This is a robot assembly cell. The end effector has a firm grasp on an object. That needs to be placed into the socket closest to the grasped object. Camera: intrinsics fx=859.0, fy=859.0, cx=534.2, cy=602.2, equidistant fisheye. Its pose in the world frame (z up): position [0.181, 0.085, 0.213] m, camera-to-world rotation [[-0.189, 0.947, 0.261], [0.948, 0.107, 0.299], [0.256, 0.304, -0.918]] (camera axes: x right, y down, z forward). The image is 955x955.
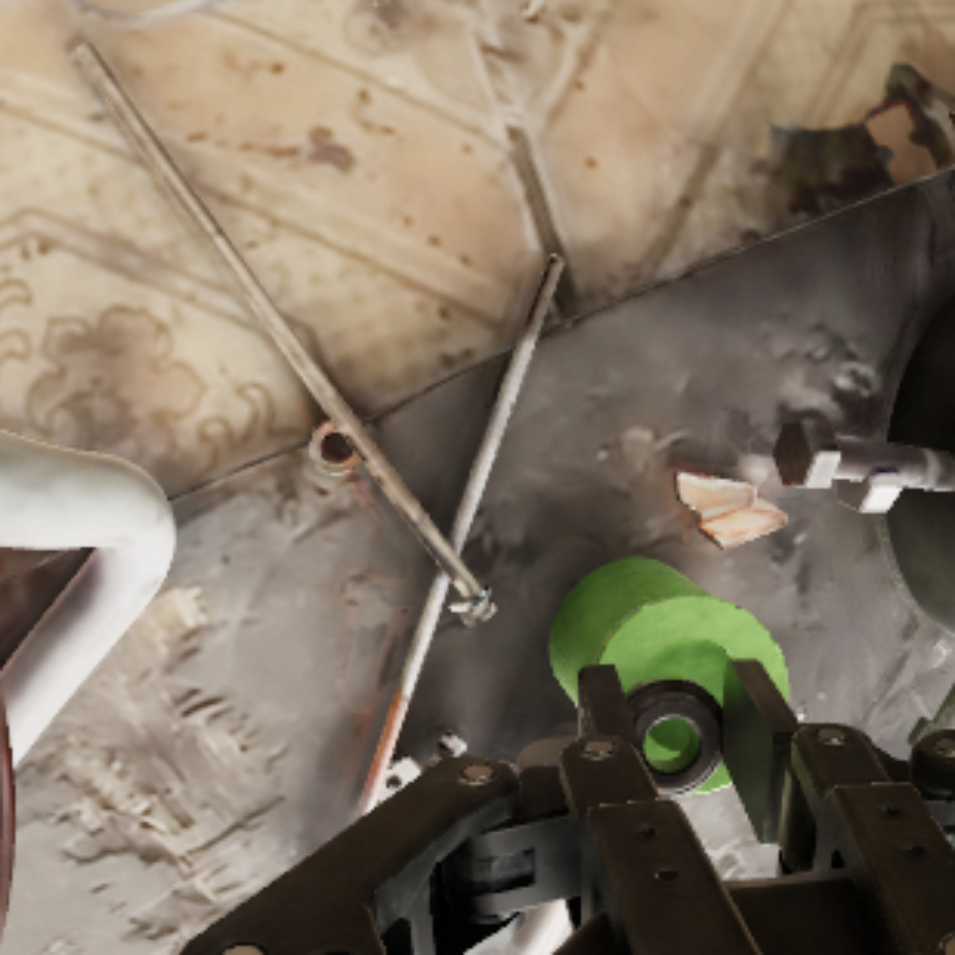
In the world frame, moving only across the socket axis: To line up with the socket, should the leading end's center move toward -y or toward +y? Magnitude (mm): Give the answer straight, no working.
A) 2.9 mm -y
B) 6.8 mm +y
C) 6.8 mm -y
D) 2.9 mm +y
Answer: B

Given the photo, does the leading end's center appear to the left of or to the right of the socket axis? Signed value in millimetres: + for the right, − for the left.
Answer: -8.0

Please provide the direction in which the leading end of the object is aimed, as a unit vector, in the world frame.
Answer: [0.19, 0.27, -0.94]

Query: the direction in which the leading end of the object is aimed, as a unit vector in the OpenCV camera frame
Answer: [-0.02, -0.07, 1.00]

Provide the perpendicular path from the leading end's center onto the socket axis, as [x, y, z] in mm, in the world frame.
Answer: [-7.6, 6.8, 0.4]

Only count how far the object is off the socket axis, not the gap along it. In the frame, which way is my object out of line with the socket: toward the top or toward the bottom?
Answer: bottom

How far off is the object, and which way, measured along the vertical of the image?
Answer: 6.3 mm toward the bottom

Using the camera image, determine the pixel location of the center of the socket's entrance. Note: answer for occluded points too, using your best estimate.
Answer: [691, 696]

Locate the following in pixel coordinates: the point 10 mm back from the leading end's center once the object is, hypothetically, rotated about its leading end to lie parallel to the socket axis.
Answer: [670, 742]

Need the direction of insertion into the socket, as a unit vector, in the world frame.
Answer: [0.25, 0.32, -0.91]

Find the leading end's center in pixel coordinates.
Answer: [663, 734]

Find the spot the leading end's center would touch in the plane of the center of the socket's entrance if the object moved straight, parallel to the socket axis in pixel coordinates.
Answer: [656, 724]
